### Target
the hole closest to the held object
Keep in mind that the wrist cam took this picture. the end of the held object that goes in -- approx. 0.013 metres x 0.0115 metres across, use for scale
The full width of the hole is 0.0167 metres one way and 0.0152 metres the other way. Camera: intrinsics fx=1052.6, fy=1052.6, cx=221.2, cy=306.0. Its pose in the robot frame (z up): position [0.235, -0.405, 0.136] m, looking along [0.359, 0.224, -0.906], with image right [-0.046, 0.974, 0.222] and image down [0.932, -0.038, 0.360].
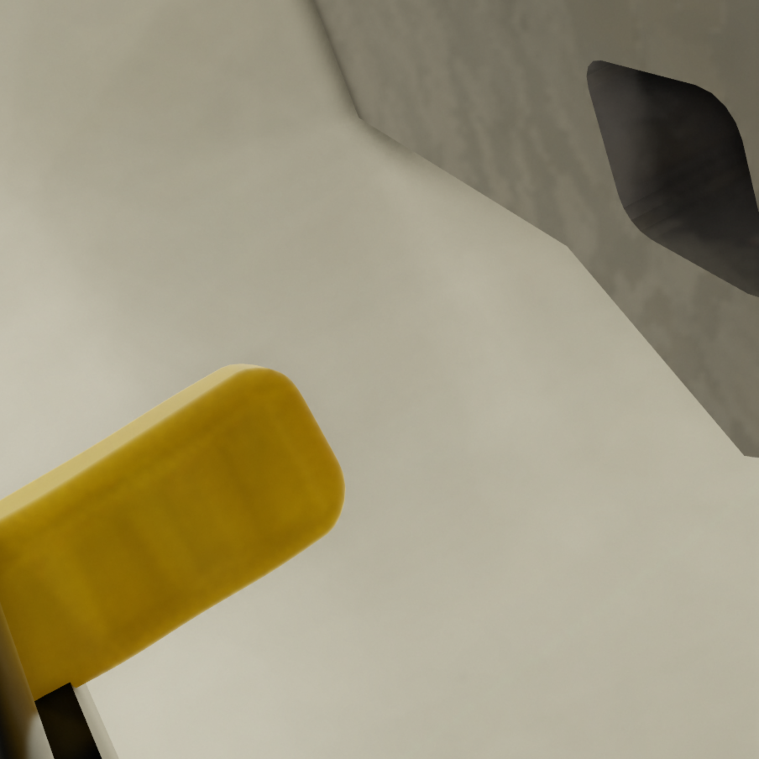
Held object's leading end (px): [310, 419]
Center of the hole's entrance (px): [673, 173]
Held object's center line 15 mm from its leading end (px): [112, 538]
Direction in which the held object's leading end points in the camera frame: [0.86, -0.50, 0.11]
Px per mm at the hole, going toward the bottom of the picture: 14.9
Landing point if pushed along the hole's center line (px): [699, 216]
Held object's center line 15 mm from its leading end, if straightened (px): [107, 525]
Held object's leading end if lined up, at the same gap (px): [286, 374]
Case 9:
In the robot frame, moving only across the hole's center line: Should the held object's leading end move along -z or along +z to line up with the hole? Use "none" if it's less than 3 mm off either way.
none
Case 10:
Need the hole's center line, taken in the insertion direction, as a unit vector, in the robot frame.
[-0.45, 0.89, 0.00]
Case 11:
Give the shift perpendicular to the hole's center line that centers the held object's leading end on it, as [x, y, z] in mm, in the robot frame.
[-2.5, -1.3, -1.9]
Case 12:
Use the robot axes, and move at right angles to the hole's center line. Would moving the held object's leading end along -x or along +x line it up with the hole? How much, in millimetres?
-x, 2.5 mm
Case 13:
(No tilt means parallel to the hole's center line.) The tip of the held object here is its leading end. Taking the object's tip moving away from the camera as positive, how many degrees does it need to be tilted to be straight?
-4°
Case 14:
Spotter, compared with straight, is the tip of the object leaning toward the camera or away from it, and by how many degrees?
Away from the camera, 4°
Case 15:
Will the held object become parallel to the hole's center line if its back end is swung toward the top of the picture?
Yes
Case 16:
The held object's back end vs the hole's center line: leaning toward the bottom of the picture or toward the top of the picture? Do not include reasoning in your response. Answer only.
Down
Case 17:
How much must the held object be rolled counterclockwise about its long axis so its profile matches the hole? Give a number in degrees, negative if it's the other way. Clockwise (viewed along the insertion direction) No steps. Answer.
-22
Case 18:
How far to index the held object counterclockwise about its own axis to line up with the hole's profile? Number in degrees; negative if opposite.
-22
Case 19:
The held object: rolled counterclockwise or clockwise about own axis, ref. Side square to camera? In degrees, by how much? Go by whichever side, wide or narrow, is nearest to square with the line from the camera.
Clockwise, 11°
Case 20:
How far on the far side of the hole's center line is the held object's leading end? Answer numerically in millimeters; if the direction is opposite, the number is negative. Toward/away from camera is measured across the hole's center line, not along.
-0.2
